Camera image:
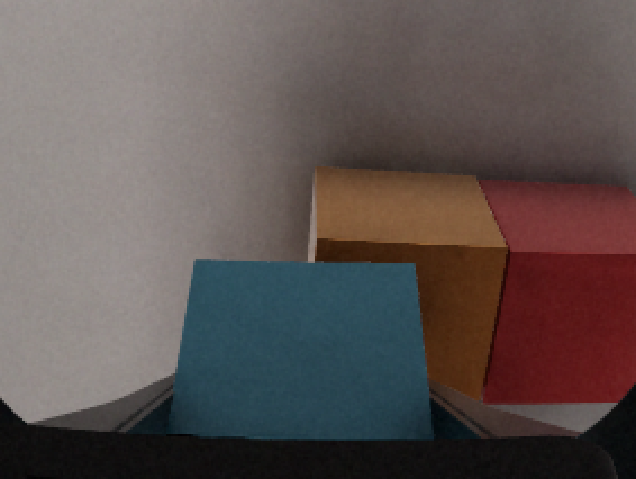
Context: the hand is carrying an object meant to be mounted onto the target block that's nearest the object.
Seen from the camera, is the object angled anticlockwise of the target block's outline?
Yes
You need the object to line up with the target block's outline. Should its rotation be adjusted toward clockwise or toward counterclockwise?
It should be adjusted toward clockwise.
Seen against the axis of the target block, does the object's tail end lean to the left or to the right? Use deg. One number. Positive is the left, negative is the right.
+2
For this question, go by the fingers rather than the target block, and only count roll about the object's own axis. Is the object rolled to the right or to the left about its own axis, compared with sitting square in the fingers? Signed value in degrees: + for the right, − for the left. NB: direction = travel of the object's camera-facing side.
-1
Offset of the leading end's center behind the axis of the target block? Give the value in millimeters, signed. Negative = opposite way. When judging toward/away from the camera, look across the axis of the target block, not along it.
-9.4
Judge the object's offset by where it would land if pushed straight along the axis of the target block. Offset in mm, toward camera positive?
9.4 mm
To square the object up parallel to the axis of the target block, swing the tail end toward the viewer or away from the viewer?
toward
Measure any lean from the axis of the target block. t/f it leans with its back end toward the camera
false
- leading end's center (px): (304, 336)
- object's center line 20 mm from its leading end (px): (302, 417)
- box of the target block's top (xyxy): [302, 237, 509, 402]
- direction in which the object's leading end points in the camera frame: [-0.02, -0.49, 0.87]
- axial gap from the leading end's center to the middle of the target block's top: 15.3 mm
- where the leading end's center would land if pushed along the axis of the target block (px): (304, 297)
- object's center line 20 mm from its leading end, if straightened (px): (304, 397)
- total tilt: 14°
